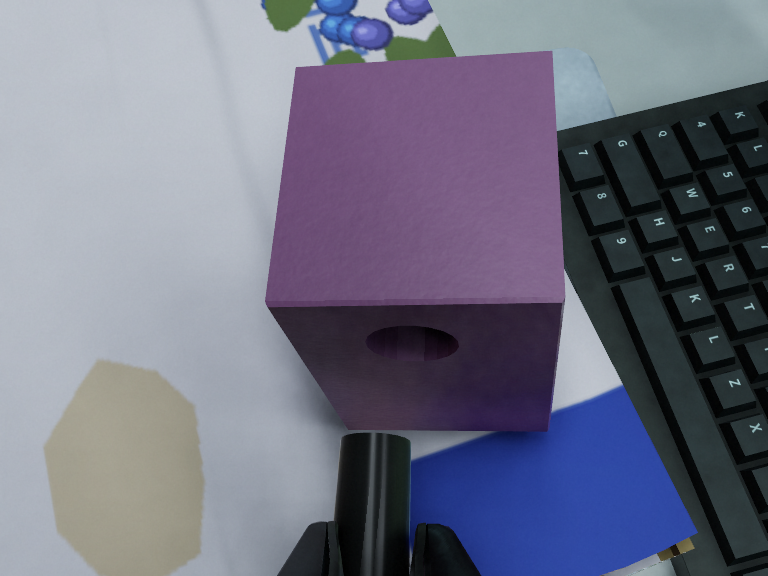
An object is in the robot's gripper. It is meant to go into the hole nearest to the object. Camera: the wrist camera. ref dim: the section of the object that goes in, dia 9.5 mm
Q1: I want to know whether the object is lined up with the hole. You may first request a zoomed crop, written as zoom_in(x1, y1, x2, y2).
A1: zoom_in(140, 226, 490, 576)
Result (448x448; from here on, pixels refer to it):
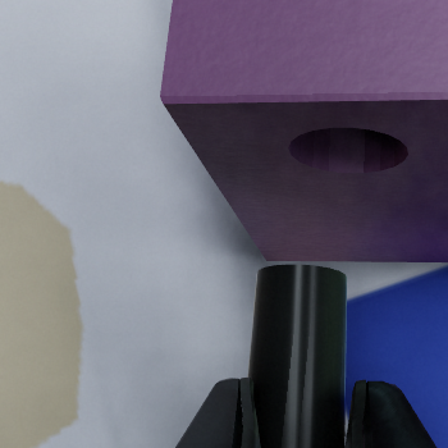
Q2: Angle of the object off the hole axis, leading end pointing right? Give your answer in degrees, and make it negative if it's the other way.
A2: 0
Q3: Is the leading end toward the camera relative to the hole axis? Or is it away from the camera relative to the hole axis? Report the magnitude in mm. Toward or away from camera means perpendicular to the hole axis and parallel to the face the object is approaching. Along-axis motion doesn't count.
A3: away, 11.6 mm
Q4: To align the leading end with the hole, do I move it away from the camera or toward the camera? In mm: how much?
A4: toward, 11.6 mm
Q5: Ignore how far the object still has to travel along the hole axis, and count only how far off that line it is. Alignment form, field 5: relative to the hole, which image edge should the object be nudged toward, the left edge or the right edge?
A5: Right edge
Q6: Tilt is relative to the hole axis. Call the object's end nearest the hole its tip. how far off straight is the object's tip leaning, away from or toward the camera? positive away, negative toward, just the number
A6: -2°
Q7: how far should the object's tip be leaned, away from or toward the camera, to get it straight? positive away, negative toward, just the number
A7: +2°
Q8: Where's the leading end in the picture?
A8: (301, 275)
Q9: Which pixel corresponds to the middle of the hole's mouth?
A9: (348, 151)
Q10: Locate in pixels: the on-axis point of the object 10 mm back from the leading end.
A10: (296, 379)
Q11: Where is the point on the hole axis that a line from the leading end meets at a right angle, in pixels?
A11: (344, 242)
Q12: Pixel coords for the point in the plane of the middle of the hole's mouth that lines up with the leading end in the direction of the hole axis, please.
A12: (306, 192)
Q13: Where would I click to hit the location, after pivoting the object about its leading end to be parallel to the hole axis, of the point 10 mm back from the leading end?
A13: (295, 378)
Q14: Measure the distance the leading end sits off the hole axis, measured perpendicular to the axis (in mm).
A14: 12.2 mm
